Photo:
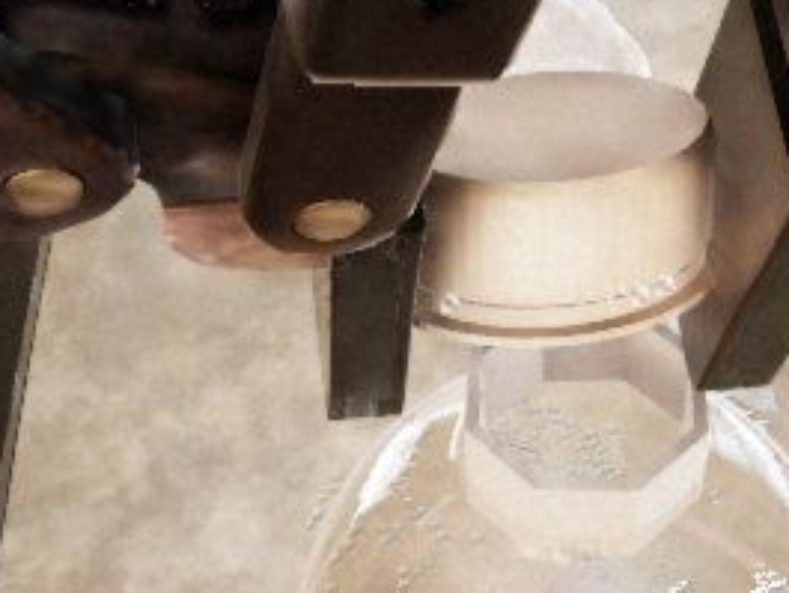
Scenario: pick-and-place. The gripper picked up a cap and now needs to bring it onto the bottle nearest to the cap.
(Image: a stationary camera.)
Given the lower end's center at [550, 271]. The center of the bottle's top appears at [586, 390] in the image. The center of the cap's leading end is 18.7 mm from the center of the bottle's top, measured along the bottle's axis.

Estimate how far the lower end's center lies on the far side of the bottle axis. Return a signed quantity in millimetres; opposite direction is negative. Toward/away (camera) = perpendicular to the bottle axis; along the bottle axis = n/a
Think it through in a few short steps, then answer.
Lower end at [550, 271], bottle at [586, 390]
Gap along the axis ≈ 18.7 mm
Pushed straight on, it lands at [547, 399]
Its miss has a component of 10.0 px to the near side
Scale that way ≈ 8.27 px/mm
Offset = 10.0 / 8.27 = 1.2 mm
So: -1.2
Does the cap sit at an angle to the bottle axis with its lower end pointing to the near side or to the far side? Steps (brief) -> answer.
Lower end at [550, 271]
10 mm back along its center line: [543, 166]
If it were straight, that would be at [551, 193]
The difference has a component of 33.6 px to the far side
At about 8.48 px/mm, that's 33.6 / 8.48 = 4.0 mm
Its top leans asin(4.0 / 10) = 24° that way, so its lower end points to the near side
So: near side
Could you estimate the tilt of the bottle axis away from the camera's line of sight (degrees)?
38
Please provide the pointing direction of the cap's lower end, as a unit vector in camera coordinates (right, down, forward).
[0.06, 0.89, 0.45]
